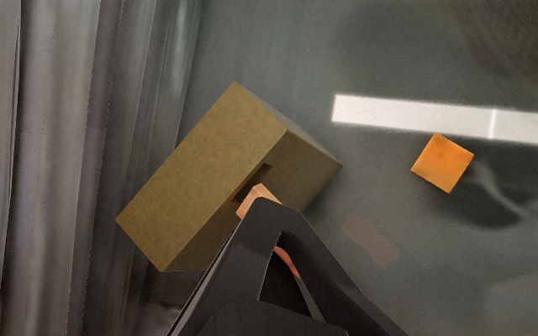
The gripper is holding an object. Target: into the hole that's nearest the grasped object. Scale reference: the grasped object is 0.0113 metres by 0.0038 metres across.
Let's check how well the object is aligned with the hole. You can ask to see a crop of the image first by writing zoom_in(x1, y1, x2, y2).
zoom_in(180, 120, 300, 240)
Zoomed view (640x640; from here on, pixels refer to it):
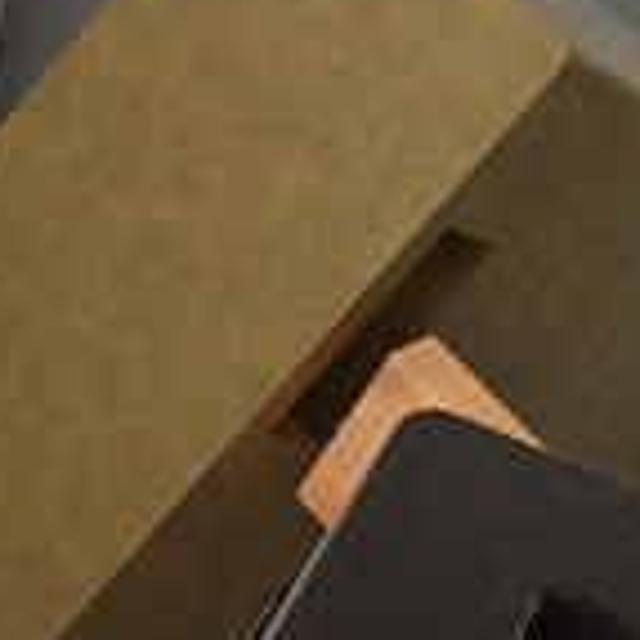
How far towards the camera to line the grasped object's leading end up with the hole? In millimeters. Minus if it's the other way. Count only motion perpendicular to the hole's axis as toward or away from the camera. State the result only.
-1.8
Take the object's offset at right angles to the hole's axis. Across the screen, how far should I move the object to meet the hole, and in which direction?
3.7 mm to the right
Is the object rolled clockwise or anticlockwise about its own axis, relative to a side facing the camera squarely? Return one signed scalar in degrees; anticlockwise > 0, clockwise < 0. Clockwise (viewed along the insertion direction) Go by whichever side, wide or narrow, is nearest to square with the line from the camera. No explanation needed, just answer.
36
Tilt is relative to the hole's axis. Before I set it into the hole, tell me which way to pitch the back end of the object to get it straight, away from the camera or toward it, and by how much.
Toward the camera by 3°
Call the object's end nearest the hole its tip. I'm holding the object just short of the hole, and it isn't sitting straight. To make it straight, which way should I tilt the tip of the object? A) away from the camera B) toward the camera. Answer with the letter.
A
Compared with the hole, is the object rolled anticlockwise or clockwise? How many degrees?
Anticlockwise, 24°
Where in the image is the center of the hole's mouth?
(382,339)
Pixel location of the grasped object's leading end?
(363,415)
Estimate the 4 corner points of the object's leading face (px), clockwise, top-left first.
(392,352), (432,335), (335,476), (295,494)
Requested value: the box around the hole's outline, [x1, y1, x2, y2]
[265, 227, 495, 446]
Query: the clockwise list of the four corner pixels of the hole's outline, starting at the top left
(449,227), (495,247), (319,446), (265,434)
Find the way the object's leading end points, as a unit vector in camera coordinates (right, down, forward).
[-0.69, -0.67, 0.28]
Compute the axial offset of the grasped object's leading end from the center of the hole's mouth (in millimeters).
3.0 mm
